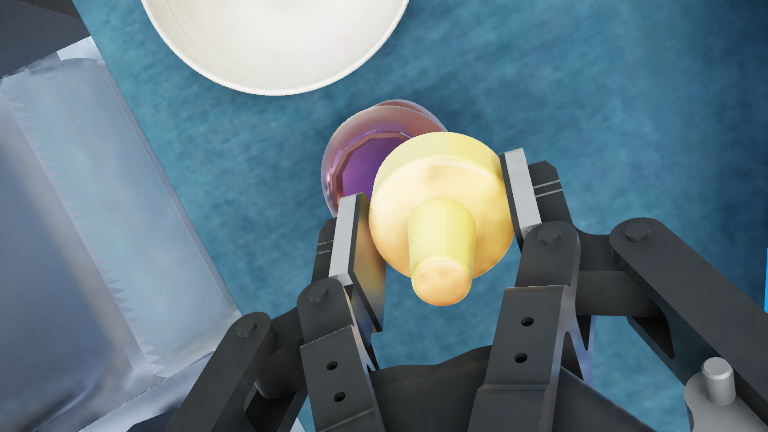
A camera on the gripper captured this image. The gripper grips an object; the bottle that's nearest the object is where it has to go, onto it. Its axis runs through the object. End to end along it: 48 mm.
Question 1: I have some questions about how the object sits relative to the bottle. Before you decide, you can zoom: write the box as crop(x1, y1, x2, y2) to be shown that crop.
crop(240, 20, 630, 410)
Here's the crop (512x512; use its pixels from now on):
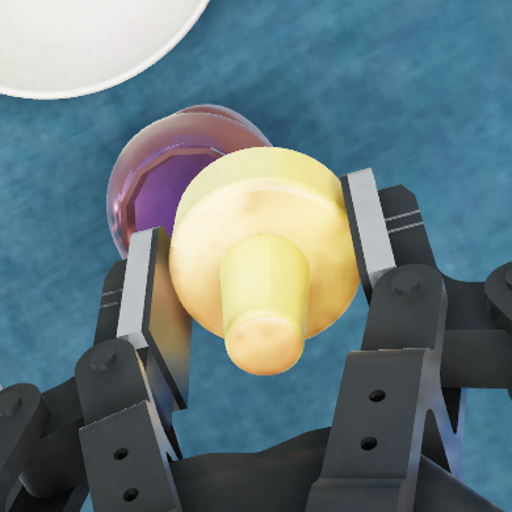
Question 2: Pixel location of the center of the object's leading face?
(265, 227)
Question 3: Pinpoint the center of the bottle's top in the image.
(192, 220)
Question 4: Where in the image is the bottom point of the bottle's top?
(192, 293)
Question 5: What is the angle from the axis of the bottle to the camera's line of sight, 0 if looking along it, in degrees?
6°
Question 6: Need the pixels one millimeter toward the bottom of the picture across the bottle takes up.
4.2
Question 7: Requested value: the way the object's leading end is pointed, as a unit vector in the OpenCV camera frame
[0.07, -0.49, 0.87]
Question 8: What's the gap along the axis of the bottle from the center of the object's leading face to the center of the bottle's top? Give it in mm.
Can't tell exactly from nearly end-on: about 0 to 13 mm. A look from the side would help.
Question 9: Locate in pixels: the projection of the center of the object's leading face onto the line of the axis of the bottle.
(189, 224)
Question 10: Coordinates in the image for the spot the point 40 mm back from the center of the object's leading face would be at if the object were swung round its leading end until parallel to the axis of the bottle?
(264, 245)
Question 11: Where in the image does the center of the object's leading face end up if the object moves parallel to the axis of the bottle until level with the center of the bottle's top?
(265, 224)
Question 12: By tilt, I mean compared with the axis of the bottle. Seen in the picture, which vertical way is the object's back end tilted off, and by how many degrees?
Down, 23°
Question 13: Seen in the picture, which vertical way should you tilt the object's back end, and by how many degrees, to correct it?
Up, 23°
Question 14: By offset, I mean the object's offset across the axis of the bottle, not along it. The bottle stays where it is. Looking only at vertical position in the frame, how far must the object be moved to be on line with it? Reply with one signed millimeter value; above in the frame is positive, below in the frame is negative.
+1 mm
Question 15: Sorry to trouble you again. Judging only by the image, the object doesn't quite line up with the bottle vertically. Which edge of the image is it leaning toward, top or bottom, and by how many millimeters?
Bottom, 1 mm
